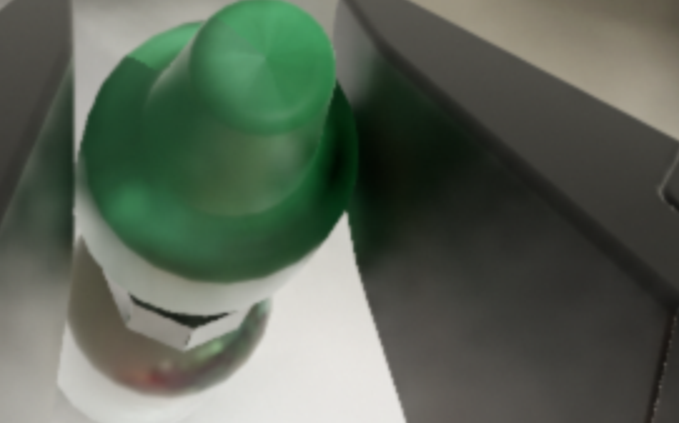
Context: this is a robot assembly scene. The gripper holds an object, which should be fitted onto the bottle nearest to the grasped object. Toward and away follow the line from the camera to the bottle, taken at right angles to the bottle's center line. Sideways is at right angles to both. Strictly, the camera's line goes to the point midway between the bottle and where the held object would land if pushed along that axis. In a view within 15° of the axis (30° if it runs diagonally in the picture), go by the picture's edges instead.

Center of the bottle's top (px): (190, 243)
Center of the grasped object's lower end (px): (200, 190)
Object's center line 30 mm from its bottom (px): (239, 55)
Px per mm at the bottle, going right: 10.5
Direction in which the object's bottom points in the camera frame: [-0.03, 0.42, 0.91]
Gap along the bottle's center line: 25.0 mm
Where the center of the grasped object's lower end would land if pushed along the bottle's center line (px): (173, 266)
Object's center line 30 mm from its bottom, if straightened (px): (252, 46)

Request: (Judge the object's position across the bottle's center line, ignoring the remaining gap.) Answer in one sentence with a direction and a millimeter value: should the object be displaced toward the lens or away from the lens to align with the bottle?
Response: It should be displaced 2.7 mm away from the lens.

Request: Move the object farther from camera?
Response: Yes

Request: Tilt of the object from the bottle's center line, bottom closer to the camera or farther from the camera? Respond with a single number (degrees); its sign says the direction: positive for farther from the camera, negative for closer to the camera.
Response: 1.6

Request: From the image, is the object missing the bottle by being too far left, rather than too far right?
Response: Yes

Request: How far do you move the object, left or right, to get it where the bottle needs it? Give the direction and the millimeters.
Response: 0.8 mm right
